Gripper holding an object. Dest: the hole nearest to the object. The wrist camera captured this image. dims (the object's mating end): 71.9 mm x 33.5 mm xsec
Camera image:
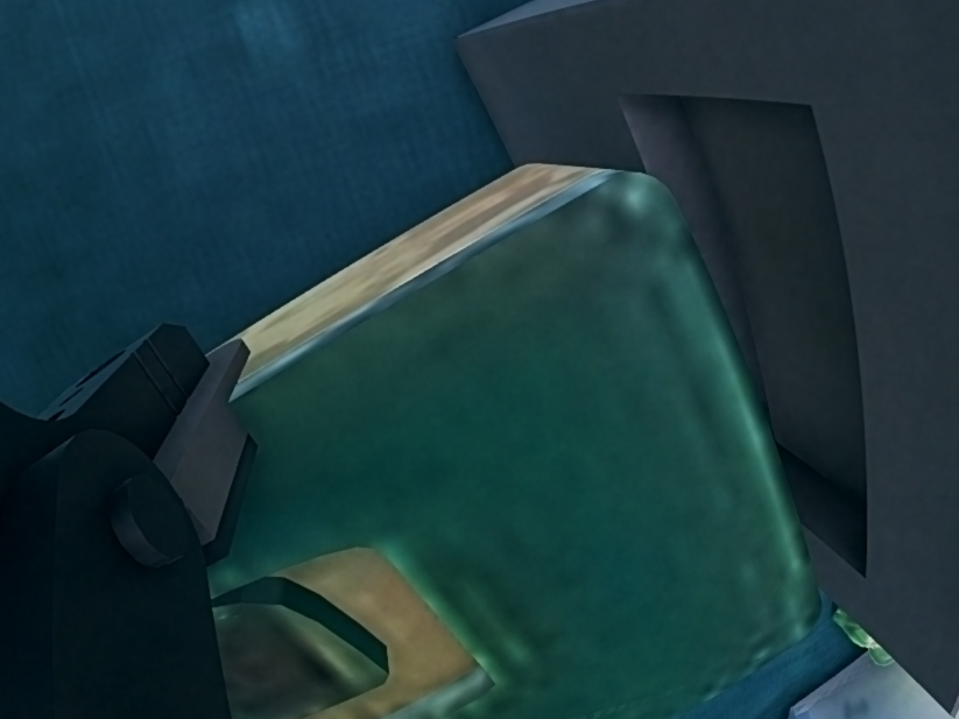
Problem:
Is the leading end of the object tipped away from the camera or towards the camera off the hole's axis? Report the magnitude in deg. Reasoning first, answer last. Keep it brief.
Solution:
If it were straight, the object would be seen about 69° from end-on
It's seen about 75° from end-on
Its back end leans 75 - 69 = 6° away from the camera, so its leading end points towards the camera
Answer: 6° towards
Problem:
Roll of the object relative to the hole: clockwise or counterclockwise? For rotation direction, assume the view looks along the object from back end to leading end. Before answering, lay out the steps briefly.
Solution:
Across its leading end, its midline runs from (593, 161) to (768, 554)
Matched to the hole, that would run from (610, 165) to (753, 539)
So it's rolled about 8° counterclockwise
Answer: counterclockwise
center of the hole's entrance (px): (769, 352)
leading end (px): (706, 393)
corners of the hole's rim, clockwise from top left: (614, 93), (810, 104), (866, 579), (737, 470)
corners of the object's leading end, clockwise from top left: (549, 159), (659, 166), (825, 615), (720, 505)
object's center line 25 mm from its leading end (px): (549, 496)
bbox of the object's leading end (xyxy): [549, 159, 825, 615]
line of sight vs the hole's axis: 63°
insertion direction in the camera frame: [0.85, -0.52, 0.01]
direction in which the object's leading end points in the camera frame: [0.84, -0.54, -0.09]
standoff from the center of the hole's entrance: 11.5 mm
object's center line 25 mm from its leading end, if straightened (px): (551, 498)
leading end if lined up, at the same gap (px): (708, 398)
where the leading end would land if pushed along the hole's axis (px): (766, 347)
